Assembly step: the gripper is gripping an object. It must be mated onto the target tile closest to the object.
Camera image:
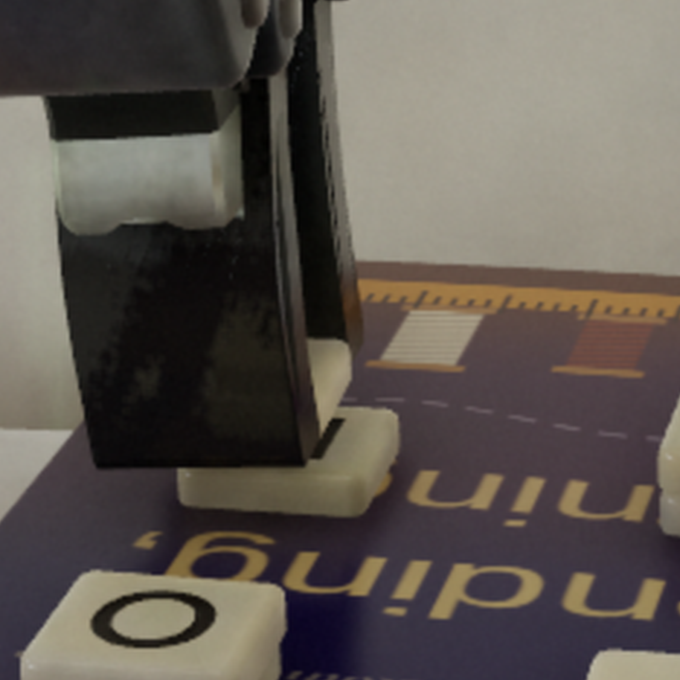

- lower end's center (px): (243, 407)
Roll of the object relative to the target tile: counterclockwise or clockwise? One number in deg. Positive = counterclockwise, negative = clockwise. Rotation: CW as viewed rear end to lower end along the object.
1.9
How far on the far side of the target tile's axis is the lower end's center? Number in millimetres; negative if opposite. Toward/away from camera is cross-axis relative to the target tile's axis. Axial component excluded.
1.5
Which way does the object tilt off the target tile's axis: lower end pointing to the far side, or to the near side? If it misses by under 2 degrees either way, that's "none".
none
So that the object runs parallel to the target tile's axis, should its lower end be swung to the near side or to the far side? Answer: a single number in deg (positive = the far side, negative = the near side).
0.2
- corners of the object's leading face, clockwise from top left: (173, 370), (354, 376), (317, 446), (128, 439)
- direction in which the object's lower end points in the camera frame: [0.05, 0.94, 0.34]
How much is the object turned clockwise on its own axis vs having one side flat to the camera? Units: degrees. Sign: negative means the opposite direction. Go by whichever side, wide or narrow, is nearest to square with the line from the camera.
13.6
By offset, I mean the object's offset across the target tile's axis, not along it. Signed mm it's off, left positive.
4.5 mm
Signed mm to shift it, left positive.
-4.5 mm
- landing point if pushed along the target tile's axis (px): (244, 432)
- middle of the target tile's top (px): (289, 436)
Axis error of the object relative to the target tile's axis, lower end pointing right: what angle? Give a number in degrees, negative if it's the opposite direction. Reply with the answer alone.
0.5
